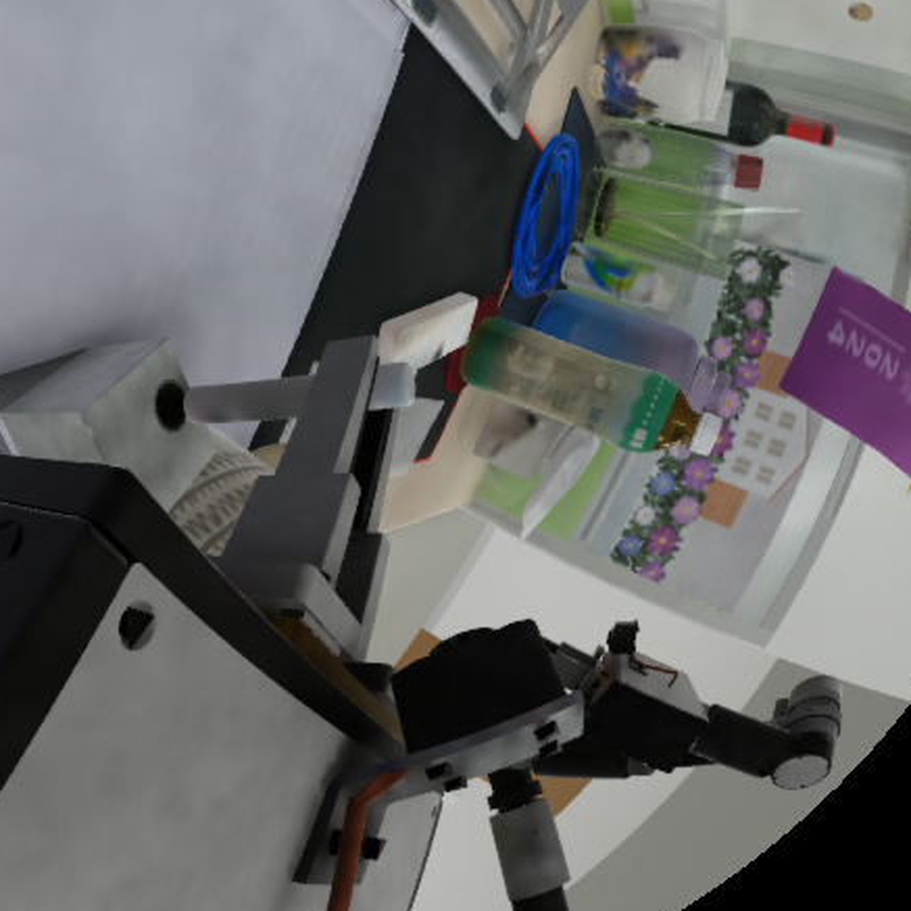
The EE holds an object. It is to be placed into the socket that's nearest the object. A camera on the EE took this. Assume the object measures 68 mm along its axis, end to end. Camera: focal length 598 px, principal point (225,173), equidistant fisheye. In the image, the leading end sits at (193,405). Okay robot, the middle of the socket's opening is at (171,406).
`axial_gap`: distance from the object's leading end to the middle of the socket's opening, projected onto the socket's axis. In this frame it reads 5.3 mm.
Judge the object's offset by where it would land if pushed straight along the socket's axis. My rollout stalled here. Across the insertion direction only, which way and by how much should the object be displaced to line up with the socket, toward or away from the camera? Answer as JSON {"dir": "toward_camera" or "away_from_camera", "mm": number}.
{"dir": "toward_camera", "mm": 3.8}
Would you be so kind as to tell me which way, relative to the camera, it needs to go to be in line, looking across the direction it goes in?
Toward the camera
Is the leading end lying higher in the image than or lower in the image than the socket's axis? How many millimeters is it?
lower, 0.3 mm
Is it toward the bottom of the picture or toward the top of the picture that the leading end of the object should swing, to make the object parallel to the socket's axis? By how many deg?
0°
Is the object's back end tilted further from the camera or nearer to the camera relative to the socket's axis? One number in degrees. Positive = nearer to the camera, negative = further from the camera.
-1
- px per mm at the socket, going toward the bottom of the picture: 3.2
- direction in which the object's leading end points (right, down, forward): [-0.84, 0.26, 0.47]
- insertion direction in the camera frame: [-0.83, 0.27, 0.49]
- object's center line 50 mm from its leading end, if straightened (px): (345,390)
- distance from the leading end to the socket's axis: 3.8 mm
